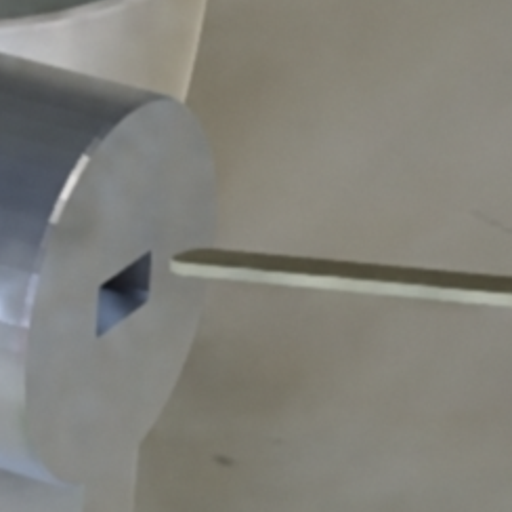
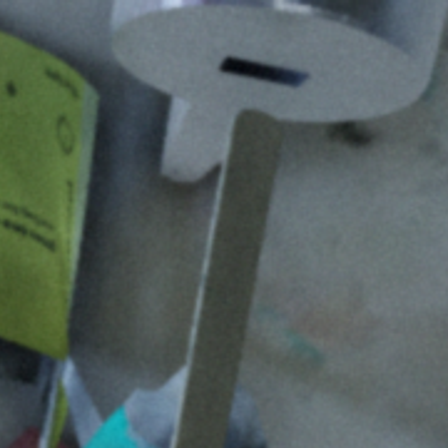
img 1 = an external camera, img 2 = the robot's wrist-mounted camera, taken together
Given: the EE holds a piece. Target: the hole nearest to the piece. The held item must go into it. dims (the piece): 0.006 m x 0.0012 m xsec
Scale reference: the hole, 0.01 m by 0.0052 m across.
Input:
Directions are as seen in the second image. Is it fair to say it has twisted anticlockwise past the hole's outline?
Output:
No
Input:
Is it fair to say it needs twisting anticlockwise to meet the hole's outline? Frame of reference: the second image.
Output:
Yes
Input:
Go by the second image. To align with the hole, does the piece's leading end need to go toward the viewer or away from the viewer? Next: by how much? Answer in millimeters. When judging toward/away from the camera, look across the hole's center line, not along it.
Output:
away, 5 mm
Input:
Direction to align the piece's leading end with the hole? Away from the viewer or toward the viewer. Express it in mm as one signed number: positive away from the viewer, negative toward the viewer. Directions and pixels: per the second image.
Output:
5
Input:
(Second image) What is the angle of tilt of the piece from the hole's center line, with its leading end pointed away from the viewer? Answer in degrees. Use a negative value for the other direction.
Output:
10
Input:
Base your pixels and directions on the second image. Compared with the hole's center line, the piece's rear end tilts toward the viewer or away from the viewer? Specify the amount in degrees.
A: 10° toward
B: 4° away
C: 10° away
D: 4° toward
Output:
A
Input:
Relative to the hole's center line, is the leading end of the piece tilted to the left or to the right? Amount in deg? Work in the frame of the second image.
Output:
left, 1°
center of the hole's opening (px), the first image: (123, 294)
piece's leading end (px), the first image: (178, 259)
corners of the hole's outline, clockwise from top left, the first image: (98, 287), (151, 249), (148, 300), (95, 339)
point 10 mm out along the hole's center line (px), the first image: (221, 321)
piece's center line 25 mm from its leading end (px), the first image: (427, 283)
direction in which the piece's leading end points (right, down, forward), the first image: [-0.85, -0.11, 0.51]
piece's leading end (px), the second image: (259, 113)
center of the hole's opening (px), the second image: (264, 72)
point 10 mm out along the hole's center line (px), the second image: (245, 166)
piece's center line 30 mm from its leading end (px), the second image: (209, 383)
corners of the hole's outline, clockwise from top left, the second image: (226, 56), (312, 74), (299, 87), (217, 70)
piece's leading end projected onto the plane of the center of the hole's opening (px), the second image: (270, 57)
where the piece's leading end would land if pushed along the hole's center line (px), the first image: (123, 244)
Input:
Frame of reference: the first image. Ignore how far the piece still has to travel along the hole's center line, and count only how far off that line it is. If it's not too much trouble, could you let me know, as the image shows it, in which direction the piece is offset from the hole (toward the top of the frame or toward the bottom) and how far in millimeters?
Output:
Toward the top of the frame, 4 mm
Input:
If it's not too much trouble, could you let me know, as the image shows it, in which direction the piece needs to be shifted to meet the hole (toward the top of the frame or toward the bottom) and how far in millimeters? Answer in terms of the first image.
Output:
Toward the bottom of the frame, 4 mm
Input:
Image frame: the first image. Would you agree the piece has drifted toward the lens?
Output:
Yes
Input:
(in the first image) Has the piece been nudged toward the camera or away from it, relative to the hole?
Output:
Toward it
